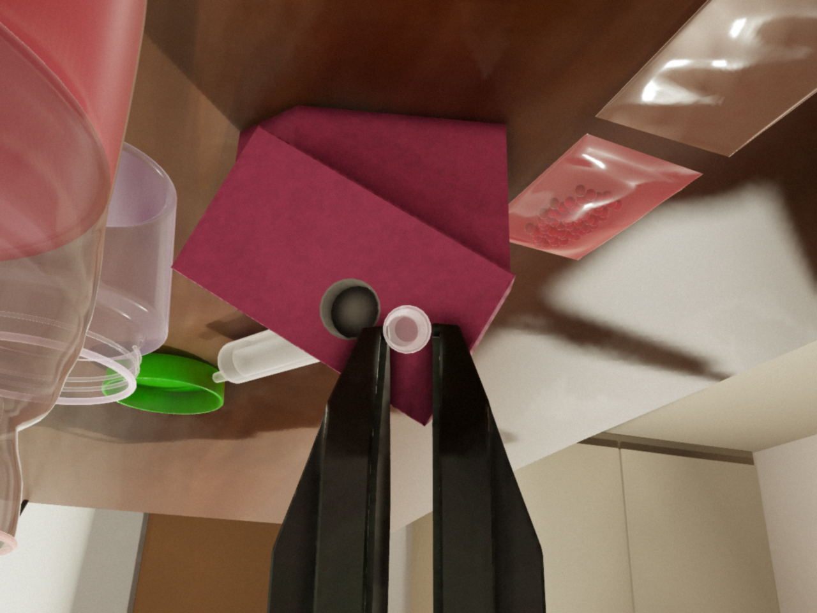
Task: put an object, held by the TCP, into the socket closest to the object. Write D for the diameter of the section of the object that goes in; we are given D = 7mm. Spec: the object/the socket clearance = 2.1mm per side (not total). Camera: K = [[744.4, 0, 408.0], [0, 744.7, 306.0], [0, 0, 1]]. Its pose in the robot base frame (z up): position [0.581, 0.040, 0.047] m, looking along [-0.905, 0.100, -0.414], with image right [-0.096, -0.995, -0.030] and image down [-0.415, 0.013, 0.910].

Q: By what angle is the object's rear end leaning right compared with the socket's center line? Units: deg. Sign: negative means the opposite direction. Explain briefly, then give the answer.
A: Leading end at (402, 331)
10 mm back along its center line: (405, 329)
If it were straight, that would be at (396, 327)
The difference has a component of 9.4 px right
At about 5.6 px/mm, that's 9.4 / 5.6 = 1.7 mm
Its rear end leans asin(1.7 / 10) = 10° that way, so its leading end points left
=> +10

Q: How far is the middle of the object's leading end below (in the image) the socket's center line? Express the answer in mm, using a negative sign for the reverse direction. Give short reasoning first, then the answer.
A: Leading end at (402, 331), socket at (349, 309)
Gap along the axis ≈ 1.6 mm
Pushed straight in, it lands at (403, 331)
Its miss has a component of 22.8 px down in the image
Scale that way ≈ 5.14 px/mm
Offset = 22.8 / 5.14 = 4.4 mm
=> +4.4

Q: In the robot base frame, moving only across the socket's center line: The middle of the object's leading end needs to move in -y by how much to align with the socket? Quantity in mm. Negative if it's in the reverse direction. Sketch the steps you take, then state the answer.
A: Move right ≈ -10.5 mm, along [0.00, -1.00, 0.00]
Move down in the image ≈ -4.4 mm, along [-0.33, 0.00, 0.94]
y: -10.5 × -1.0 + -4.4 × 0.0 = 10.5 mm
=> -10.5

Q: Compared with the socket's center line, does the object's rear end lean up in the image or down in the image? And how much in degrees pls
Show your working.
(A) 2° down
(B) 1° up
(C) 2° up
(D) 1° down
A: Leading end at (402, 331)
10 mm back along its center line: (405, 329)
If it were straight, that would be at (396, 327)
The difference has a component of 2.0 px down in the image
At about 5.62 px/mm, that's 2.0 / 5.62 = 0.4 mm
Its rear end leans asin(0.4 / 10) = 2° that way, so its leading end points up in the image
=> A

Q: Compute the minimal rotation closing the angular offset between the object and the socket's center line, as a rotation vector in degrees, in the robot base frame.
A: [-3, 2, 9]

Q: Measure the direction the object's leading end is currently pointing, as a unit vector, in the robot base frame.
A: [-0.92, 0.17, -0.36]

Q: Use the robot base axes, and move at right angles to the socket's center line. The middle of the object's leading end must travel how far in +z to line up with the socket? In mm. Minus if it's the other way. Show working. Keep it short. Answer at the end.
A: Move right ≈ -10.5 mm, along [0.00, -1.00, 0.00]
Move down in the image ≈ -4.4 mm, along [-0.33, 0.00, 0.94]
z: -10.5 × 0.0 + -4.4 × 0.94 = -4.1 mm
=> -4.1

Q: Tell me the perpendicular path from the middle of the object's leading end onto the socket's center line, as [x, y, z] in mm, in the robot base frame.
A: [1.5, 10.5, -4.2]

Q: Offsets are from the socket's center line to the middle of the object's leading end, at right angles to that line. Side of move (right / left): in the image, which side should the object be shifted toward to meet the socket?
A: Left

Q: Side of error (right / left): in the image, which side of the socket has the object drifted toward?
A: Right

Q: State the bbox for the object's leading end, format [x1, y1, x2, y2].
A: [386, 314, 418, 347]

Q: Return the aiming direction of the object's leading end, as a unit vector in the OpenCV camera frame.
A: [-0.07, 0.06, 1.00]
